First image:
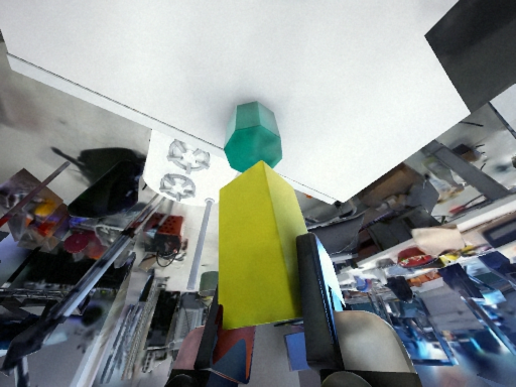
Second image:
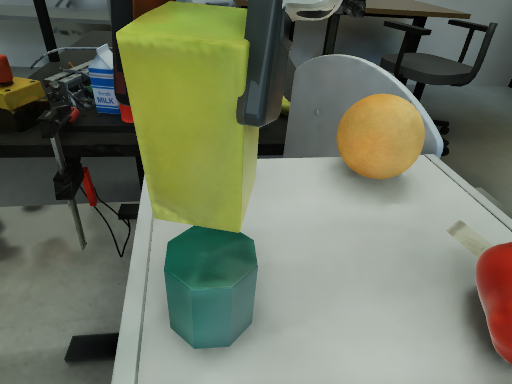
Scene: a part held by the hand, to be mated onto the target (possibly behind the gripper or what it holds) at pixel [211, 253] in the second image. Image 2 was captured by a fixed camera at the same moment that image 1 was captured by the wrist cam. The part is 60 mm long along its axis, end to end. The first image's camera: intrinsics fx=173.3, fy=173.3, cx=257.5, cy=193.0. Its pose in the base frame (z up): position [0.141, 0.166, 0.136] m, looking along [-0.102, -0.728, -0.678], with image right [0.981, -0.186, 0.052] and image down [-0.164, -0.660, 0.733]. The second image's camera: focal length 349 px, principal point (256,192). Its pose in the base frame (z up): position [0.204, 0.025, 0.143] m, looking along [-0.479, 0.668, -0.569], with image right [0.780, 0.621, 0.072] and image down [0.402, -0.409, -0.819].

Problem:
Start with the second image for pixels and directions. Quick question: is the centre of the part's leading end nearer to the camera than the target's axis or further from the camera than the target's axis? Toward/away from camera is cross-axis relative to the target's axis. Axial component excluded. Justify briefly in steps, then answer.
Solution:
The second image: leading end at (208,197), target at (211,253)
The first image: leading end at (257,188), target at (254,154)
Let g be the gap along the axis, d the offset away from the second image's camera, and s the offset to the right in the second image
s ≈ -1.2 mm
In the second image it looks 20.0 mm out along the axis: 0.71 g + 0.71 d = 20.0
In the first image it looks 18.2 mm out along the axis: 0.57 g - 0.49 d - 0.66 s = 18.2
Solving: g = 29.4 mm, d = -1.3 mm
Answer: Nearer
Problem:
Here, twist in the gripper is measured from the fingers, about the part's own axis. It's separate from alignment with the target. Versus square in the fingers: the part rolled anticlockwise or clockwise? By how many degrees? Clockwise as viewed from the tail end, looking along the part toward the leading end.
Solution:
Anticlockwise, 6 degrees
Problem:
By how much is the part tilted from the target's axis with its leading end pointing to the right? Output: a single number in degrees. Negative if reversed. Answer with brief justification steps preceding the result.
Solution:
Leading end at (208,197)
50 mm back along its center line: (201,59)
If it were straight, that would be at (207,52)
The difference has a component of 6.2 px to the left
At about 3.71 px/mm, that's 6.2 / 3.71 = 1.7 mm
Its tail end leans asin(1.7 / 50) = 2° that way, so its leading end points to the right
Answer: 2
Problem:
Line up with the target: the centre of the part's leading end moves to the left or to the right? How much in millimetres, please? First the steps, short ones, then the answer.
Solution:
Leading end at (208,197), target at (211,253)
Gap along the axis ≈ 29.6 mm
Pushed straight on, it lands at (208,255)
Its miss has a component of 2.9 px to the left
Scale that way ≈ 2.45 px/mm
Offset = 2.9 / 2.45 = 1.2 mm
Answer: Right, 1.2 mm
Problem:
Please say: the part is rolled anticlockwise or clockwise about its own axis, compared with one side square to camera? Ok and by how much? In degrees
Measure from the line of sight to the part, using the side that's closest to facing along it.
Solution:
Clockwise, 18 degrees
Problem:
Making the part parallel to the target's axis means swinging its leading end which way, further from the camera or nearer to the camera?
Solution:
Nearer
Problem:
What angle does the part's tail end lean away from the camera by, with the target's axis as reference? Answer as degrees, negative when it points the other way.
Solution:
-7
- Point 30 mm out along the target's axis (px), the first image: (256,186)
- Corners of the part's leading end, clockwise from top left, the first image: (218,189), (261,158), (293,186), (253,208)
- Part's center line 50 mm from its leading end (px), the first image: (273,289)
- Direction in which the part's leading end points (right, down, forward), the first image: [-0.13, -0.79, 0.60]
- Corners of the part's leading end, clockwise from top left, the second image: (182,166), (256,177), (240,234), (152,219)
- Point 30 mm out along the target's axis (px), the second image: (211,193)
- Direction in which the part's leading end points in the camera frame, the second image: [-0.05, 0.74, 0.67]
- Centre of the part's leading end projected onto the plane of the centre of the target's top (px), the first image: (254,156)
